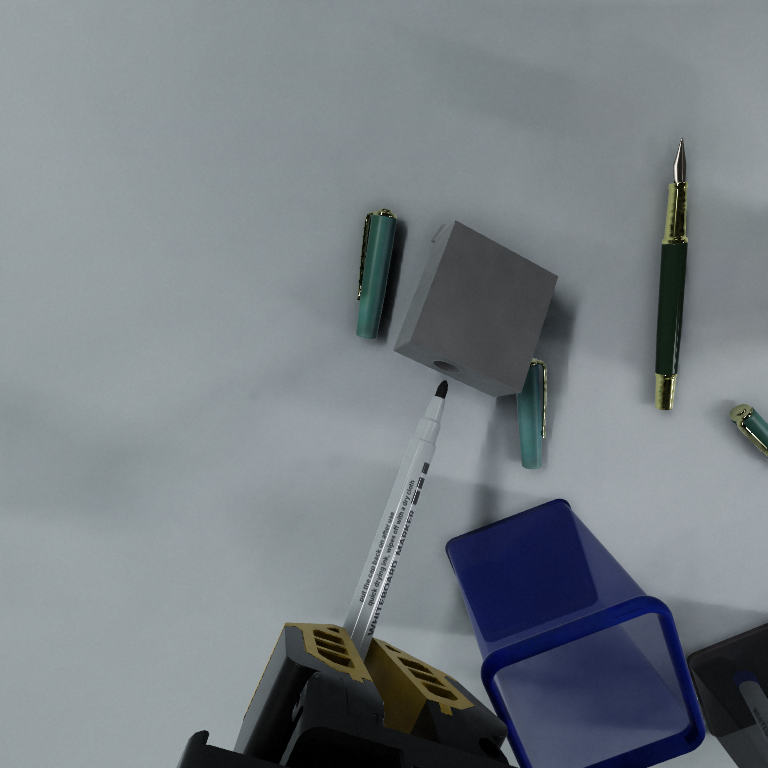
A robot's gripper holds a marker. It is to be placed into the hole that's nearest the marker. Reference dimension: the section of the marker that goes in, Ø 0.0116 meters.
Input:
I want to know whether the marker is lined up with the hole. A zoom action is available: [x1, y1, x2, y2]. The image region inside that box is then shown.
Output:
[380, 330, 530, 480]
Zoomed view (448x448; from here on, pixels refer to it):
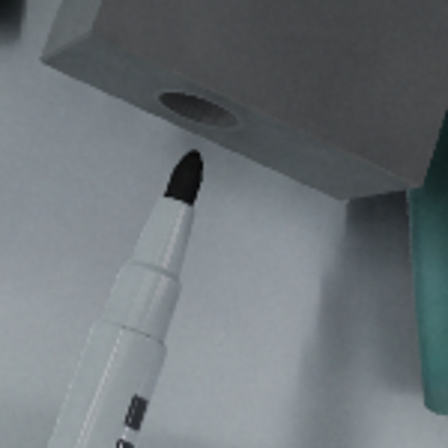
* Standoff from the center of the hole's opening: 6.1 mm
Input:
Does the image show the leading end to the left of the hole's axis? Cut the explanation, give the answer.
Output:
No
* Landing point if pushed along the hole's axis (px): (209, 113)
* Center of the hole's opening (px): (198, 110)
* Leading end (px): (196, 151)
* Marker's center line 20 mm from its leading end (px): (151, 276)
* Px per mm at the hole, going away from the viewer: 1.9
